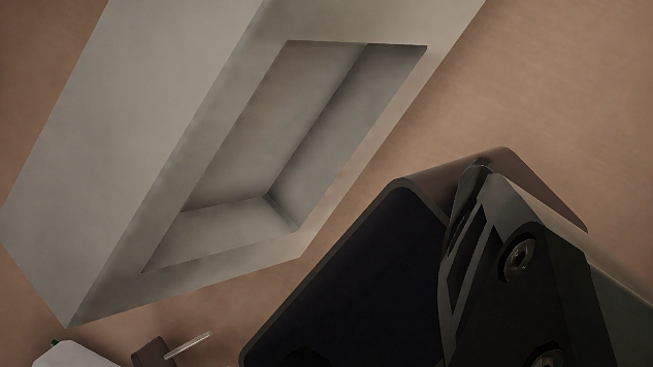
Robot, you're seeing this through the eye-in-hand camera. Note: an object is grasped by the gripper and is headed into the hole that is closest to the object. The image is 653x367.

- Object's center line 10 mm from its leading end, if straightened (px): [406, 278]
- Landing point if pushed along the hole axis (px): [289, 155]
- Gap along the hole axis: 27 mm
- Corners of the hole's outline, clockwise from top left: [287, 39], [429, 45], [297, 231], [140, 273]
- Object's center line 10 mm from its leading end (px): [406, 280]

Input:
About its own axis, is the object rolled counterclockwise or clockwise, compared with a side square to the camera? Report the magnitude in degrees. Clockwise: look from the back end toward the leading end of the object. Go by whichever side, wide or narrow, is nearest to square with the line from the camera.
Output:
29 degrees counterclockwise

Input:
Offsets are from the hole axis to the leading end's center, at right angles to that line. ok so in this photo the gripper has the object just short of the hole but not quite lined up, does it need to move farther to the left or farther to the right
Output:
farther to the right

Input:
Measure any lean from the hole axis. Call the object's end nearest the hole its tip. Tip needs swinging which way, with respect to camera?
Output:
Away from the camera.

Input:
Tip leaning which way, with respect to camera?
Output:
Toward the camera.

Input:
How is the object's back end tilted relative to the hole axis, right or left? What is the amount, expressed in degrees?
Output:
2 degrees left

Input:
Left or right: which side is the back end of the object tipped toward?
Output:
Left

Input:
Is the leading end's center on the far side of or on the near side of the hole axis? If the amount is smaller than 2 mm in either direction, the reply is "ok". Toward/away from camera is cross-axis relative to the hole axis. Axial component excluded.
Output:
ok

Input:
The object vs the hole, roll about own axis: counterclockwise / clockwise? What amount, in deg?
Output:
1 degree clockwise

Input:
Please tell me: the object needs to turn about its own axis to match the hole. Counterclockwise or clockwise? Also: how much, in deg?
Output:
1 degree counterclockwise
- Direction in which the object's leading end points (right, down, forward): [-0.65, -0.71, 0.27]
